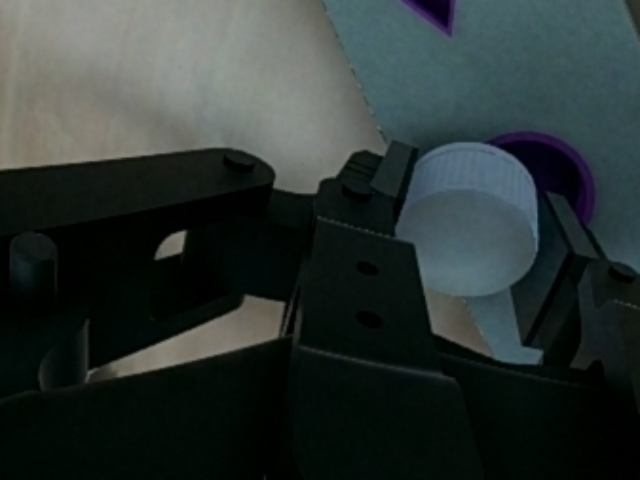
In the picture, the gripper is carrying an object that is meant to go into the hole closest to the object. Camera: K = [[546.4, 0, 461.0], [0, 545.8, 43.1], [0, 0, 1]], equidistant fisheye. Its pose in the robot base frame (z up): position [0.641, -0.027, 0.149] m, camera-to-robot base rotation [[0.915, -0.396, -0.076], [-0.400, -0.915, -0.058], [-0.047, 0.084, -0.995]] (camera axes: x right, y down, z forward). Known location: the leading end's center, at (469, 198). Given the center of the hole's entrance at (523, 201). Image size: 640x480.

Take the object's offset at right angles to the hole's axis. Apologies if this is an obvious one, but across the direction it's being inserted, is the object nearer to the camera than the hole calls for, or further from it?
nearer
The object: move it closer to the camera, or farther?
Farther
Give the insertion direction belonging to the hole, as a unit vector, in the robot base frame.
[0.00, 0.00, -1.00]
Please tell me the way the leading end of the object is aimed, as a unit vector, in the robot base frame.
[0.13, 0.21, -0.97]
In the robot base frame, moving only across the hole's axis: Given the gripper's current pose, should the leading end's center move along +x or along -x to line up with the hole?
+x
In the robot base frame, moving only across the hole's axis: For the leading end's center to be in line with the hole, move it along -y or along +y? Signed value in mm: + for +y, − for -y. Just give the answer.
-9.6
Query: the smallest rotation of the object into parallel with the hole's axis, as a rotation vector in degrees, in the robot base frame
[-12, 7, 0]
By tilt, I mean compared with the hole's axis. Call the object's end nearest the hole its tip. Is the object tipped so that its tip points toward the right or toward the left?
Its tip points toward the right.
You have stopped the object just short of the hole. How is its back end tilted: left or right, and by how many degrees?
Left, 3°
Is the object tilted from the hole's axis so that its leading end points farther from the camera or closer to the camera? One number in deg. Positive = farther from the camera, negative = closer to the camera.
-14
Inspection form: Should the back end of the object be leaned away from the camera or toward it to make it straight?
The back end should be leaned 14° toward the camera.
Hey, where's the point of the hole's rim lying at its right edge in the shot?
(586, 196)
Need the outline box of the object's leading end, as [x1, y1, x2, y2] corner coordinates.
[404, 141, 536, 249]
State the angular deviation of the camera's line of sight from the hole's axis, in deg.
22
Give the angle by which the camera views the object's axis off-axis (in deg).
35
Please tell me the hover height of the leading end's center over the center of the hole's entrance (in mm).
10.5
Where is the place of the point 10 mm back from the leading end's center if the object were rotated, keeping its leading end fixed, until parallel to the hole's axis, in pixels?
(468, 215)
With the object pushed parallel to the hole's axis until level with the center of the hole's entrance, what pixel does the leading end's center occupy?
(471, 183)
